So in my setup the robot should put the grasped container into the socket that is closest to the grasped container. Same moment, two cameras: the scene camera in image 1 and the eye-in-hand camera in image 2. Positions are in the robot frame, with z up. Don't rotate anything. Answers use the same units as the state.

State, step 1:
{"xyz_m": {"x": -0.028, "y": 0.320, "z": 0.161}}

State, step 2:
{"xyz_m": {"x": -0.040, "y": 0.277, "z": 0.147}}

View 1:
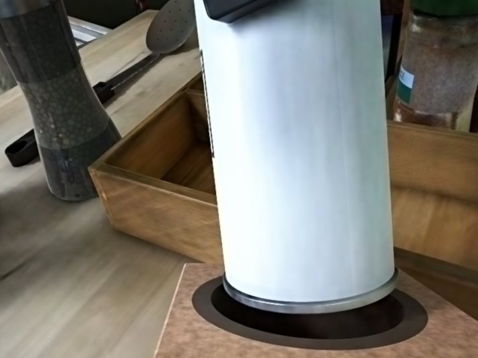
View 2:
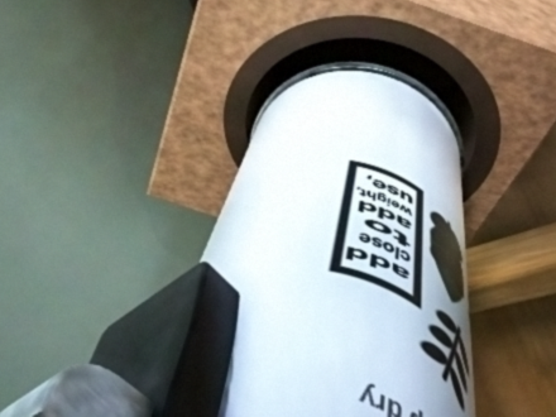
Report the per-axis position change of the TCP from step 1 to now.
{"x": -0.012, "y": -0.043, "z": -0.014}
